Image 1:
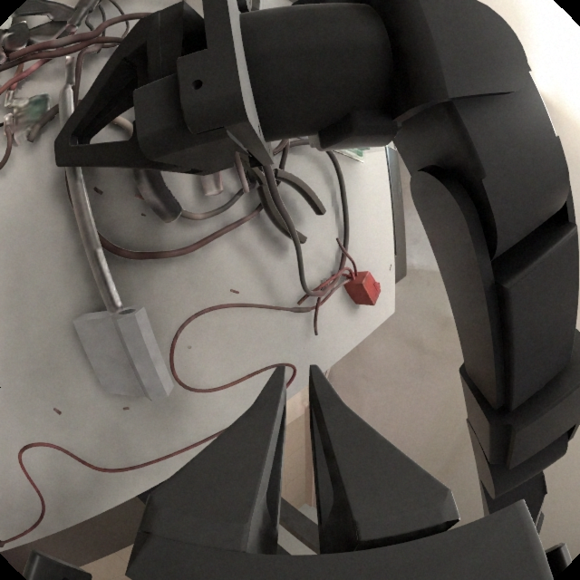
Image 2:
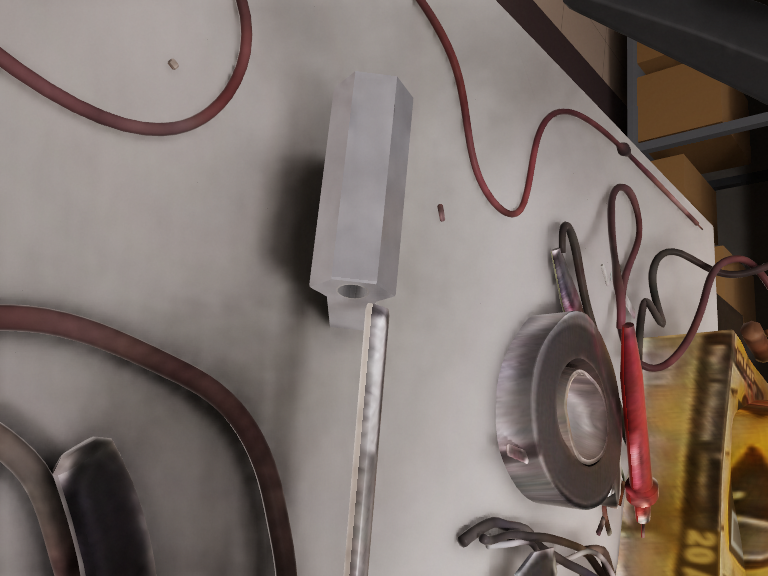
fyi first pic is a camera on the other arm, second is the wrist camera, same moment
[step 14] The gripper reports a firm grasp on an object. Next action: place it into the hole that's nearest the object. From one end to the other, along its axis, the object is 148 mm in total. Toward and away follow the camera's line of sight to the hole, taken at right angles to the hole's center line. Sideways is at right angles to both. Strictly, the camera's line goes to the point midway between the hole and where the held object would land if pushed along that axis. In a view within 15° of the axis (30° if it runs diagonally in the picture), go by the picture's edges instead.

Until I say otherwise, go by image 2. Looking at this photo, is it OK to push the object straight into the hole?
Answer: No. Swing the object's back end 5° to the near side, pivoting on its leading end. Move the object 6 mm left and 2 mm to the near side. Then push it straight in.
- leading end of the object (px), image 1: x=117, y=313
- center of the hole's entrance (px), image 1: x=127, y=311
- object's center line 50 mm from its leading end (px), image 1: x=85, y=219
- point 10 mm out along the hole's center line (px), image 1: x=121, y=293
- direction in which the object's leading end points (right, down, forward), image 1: [0.21, 0.92, 0.34]
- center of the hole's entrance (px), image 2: x=352, y=291
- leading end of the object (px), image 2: x=377, y=303
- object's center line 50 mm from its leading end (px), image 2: x=359, y=524
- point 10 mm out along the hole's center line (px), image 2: x=347, y=333
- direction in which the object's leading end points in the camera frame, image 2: [0.08, -0.98, 0.19]
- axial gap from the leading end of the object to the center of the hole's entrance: 2 mm
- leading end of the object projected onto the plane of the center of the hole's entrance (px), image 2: x=378, y=296
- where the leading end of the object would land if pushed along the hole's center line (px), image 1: x=118, y=316
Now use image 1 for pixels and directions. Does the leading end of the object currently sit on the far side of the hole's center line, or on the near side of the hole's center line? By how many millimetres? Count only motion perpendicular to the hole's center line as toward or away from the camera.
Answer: near side, 3 mm
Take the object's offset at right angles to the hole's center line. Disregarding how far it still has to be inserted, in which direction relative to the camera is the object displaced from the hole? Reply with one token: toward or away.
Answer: toward
